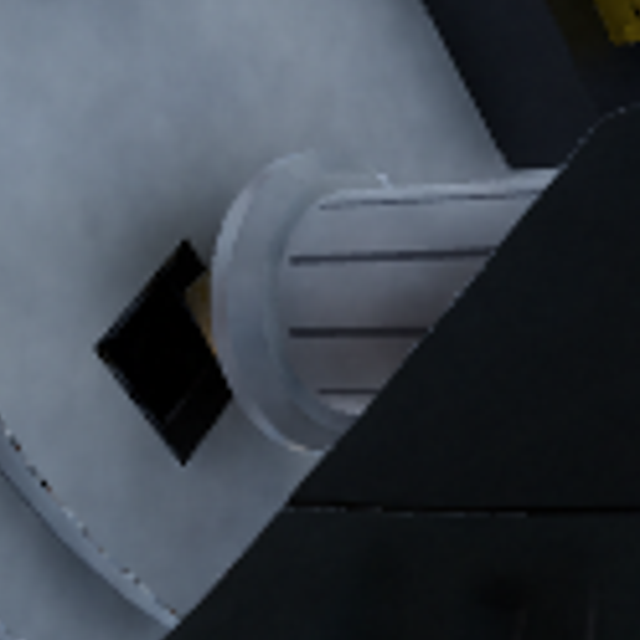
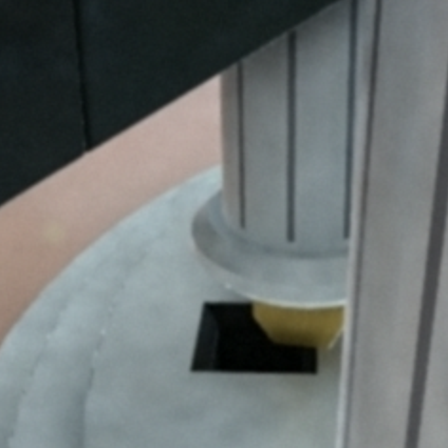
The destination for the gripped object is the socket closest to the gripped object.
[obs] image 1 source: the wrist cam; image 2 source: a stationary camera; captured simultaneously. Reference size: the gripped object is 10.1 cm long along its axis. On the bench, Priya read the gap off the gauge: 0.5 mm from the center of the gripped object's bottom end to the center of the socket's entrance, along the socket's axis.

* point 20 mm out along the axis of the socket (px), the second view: (253, 190)
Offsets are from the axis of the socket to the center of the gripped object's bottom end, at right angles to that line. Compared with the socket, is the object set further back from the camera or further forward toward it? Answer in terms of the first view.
Further back
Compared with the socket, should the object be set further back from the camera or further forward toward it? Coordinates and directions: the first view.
Further forward
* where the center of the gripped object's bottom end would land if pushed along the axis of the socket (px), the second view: (306, 334)
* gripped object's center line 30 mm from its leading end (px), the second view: (309, 97)
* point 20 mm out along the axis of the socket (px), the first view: (346, 356)
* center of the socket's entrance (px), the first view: (184, 351)
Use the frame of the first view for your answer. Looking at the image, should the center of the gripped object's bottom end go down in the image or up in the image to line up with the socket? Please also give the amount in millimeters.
down, 4.6 mm
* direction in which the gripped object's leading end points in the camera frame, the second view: [0.01, 0.79, 0.61]
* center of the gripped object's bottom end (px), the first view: (219, 303)
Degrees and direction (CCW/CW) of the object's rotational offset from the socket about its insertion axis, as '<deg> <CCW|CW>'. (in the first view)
8.5 CW
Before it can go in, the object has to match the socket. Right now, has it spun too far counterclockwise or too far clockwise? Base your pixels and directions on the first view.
clockwise
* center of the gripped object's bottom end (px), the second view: (306, 331)
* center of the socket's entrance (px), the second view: (257, 335)
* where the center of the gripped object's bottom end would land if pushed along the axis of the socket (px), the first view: (215, 303)
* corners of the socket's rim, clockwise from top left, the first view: (186, 243), (260, 353), (183, 459), (99, 348)
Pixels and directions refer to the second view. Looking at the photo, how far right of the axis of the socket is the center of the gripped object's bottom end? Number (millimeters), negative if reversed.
+6.1
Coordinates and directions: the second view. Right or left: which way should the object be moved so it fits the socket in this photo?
left
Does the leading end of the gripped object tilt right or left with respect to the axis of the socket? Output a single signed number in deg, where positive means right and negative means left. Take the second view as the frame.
-0.1
